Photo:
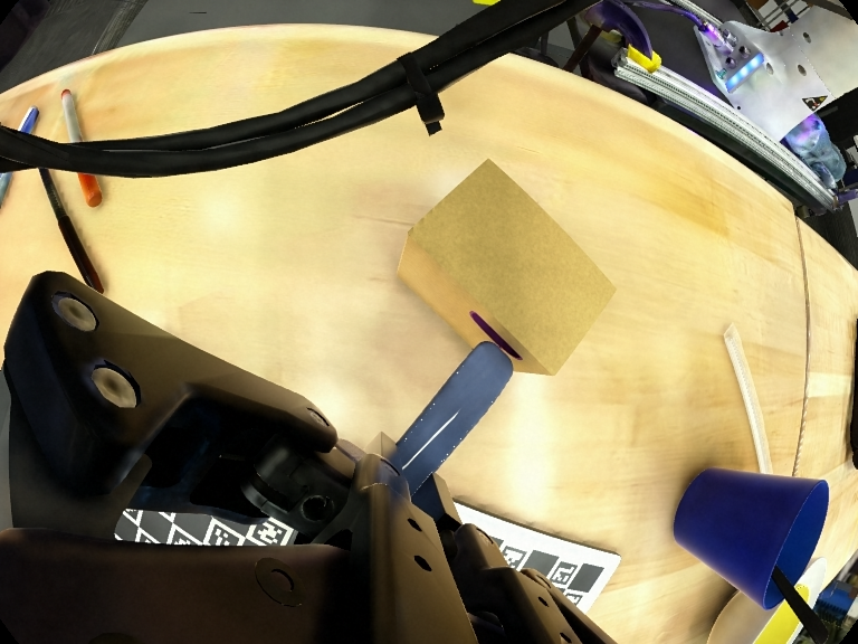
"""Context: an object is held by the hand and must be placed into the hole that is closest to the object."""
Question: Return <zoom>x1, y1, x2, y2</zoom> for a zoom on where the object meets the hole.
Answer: <zoom>330, 270, 590, 530</zoom>
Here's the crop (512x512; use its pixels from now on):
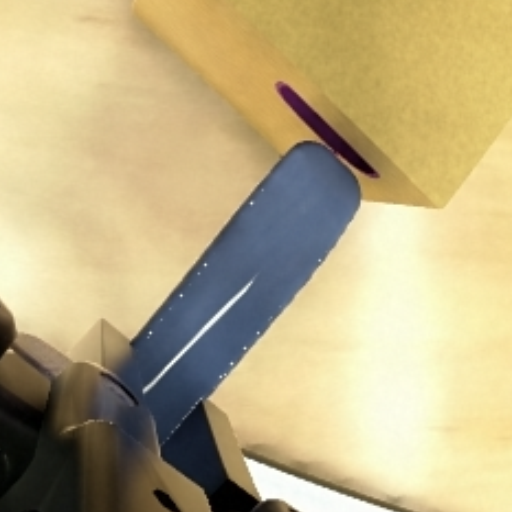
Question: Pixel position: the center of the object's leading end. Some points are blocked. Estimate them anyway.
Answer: [338, 159]
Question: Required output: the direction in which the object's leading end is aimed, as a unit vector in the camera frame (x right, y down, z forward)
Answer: [0.63, -0.70, 0.33]
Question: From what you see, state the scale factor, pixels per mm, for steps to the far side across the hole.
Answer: 1.4
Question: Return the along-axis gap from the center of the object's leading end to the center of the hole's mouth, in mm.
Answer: 2.3 mm
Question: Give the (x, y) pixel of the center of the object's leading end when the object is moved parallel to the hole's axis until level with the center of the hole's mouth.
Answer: [346, 150]
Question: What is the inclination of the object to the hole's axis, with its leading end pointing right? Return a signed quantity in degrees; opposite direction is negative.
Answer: -3
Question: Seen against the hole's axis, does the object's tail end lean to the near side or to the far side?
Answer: Near side
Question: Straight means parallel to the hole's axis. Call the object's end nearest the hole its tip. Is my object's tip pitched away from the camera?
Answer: Yes.
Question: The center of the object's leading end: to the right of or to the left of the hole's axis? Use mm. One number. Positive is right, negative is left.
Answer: +5.5
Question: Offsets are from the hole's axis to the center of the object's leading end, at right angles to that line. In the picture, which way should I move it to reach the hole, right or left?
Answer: left
